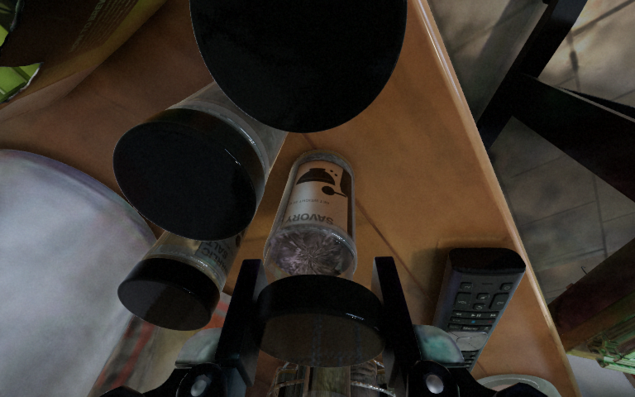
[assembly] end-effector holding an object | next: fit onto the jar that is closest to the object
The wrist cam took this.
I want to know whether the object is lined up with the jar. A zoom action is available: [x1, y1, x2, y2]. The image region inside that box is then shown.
[220, 180, 420, 380]
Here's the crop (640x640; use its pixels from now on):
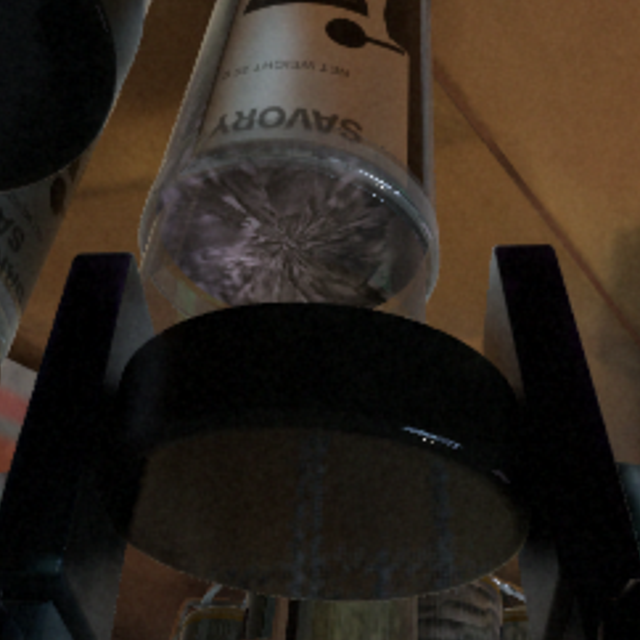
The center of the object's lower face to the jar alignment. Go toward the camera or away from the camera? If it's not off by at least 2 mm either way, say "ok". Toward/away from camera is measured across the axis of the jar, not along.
Away
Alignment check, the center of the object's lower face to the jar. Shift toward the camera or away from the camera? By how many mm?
7.4 mm away
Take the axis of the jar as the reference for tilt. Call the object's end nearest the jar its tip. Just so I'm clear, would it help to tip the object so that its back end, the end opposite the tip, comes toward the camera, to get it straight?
Yes
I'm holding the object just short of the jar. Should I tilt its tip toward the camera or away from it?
Away from the camera.
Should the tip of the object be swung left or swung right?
It should be swung right.
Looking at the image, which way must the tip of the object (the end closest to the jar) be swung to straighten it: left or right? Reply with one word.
right
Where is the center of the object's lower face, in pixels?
(317, 414)
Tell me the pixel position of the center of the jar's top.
(286, 268)
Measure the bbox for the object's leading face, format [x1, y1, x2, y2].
[120, 300, 519, 500]
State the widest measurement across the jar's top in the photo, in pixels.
305
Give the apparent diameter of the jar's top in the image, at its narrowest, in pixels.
198
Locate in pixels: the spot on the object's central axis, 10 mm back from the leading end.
(311, 506)
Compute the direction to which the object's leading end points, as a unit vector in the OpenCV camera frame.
[0.07, -0.65, 0.76]
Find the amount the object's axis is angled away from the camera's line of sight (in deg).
63
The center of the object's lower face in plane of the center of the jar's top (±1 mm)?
No
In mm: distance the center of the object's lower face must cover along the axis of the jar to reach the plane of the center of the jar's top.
26.0 mm
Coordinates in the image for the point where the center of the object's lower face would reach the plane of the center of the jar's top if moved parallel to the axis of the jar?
(334, 239)
